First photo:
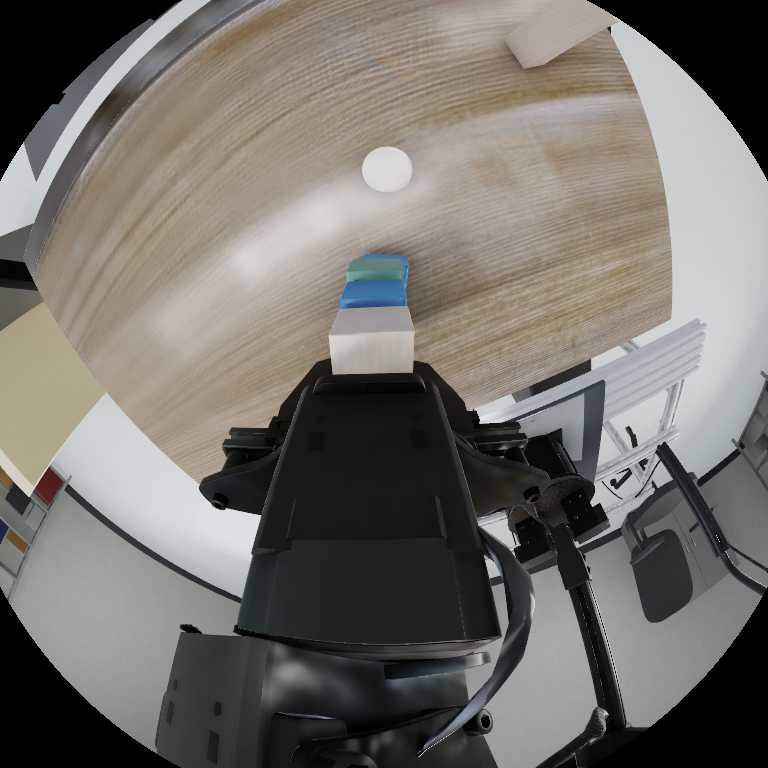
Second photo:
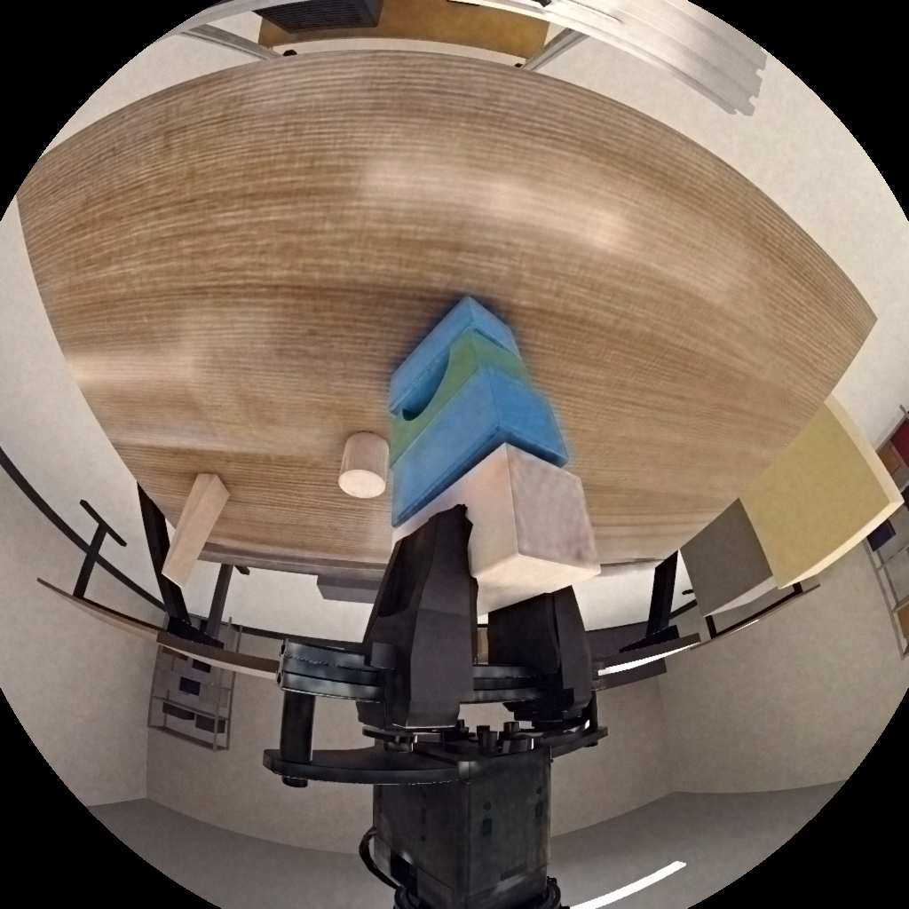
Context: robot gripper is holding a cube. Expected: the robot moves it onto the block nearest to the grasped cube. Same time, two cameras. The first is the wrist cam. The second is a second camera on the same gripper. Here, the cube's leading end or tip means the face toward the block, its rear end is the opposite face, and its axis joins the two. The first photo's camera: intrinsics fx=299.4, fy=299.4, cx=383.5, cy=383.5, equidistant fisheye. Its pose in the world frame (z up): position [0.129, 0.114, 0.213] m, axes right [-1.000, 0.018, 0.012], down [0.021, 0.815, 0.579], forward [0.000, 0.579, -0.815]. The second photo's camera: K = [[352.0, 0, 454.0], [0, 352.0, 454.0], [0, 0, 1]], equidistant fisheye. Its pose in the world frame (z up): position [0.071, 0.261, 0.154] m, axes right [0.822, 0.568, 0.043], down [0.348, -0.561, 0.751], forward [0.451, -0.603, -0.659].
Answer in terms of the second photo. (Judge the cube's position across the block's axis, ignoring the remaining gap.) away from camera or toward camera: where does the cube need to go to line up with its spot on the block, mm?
away from camera, 1.6 mm

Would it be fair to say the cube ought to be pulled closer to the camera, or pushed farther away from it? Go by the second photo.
pushed

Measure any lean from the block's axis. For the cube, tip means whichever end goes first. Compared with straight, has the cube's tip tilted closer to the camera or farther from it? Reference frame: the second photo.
Closer to the camera.

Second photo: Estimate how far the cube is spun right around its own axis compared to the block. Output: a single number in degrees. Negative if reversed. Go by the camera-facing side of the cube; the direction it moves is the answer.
0

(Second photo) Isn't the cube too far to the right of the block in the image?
Yes

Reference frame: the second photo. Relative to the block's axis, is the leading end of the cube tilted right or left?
right
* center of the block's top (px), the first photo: (375,359)
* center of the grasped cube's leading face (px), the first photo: (375,367)
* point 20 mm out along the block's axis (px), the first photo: (374,383)
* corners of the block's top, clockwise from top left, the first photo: (338,298), (407,296), (404,408), (349,409)
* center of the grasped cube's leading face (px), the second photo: (477,508)
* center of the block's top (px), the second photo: (472,499)
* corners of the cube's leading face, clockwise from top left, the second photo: (392,530), (506,439), (580,477), (459,549)
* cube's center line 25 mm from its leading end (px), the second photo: (481,584)
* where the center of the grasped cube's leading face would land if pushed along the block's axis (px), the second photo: (476,496)
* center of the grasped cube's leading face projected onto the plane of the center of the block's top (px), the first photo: (375,362)
